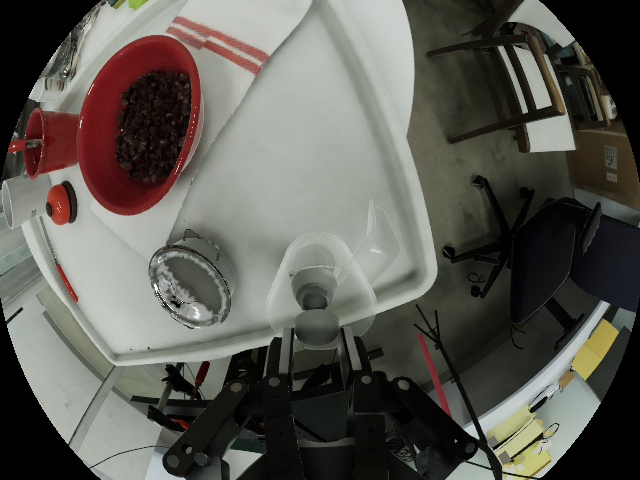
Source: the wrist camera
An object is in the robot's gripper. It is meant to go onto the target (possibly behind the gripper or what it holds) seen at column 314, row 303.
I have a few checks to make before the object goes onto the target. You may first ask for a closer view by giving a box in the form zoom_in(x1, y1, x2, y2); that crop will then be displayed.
zoom_in(250, 240, 370, 360)
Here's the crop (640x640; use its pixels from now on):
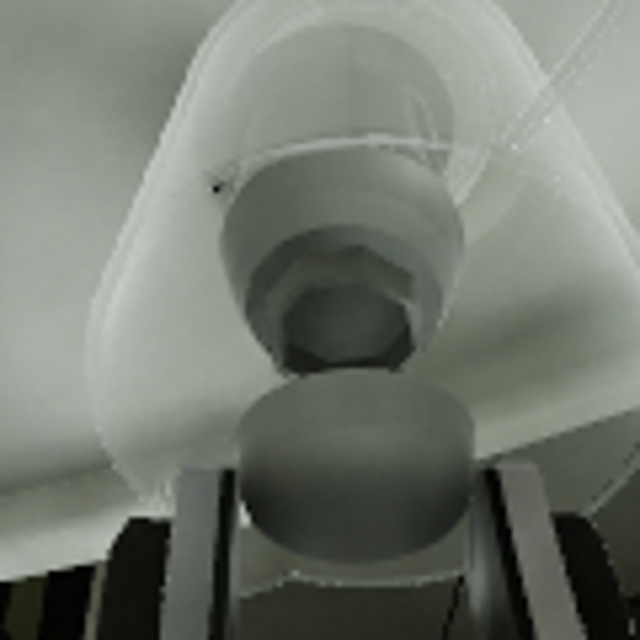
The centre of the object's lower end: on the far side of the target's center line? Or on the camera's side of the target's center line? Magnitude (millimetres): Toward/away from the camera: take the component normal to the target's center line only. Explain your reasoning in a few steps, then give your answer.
Leading end at [355, 446], target at [344, 339]
Gap along the axis ≈ 29.1 mm
Pushed straight on, it lands at [350, 309]
Its miss has a component of 29.4 px towards the camera
Scale that way ≈ 5.5 px/mm
Offset = 29.4 / 5.5 = 5.3 mm
Answer: 5.3 mm to the camera's side
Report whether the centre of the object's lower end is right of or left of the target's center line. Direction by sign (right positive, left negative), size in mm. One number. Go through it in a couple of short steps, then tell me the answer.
Leading end at [355, 446], target at [344, 339]
Gap along the axis ≈ 29.1 mm
Pushed straight on, it lands at [350, 309]
Its miss has a component of 6.6 px right
Scale that way ≈ 6.95 px/mm
Offset = 6.6 / 6.95 = 0.9 mm
Answer: +0.9
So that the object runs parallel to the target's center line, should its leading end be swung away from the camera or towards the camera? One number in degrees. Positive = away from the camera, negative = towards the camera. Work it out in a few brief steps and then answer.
If it were straight, the object would be seen about 43° from end-on
It's seen about 53° from end-on
Its rear end leans 53 - 43 = 10° away from the camera, so its leading end points towards the camera
Answer: +10
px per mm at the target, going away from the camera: 5.4
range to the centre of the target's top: 17.6 cm
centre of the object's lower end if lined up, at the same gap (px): [348, 477]
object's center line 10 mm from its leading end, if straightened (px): [357, 503]
